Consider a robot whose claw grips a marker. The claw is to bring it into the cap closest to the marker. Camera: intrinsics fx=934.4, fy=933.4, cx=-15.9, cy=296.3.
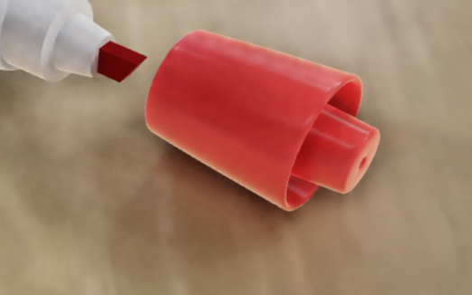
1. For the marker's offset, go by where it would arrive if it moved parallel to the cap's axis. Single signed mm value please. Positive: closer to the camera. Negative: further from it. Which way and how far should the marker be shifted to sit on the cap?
-2.8
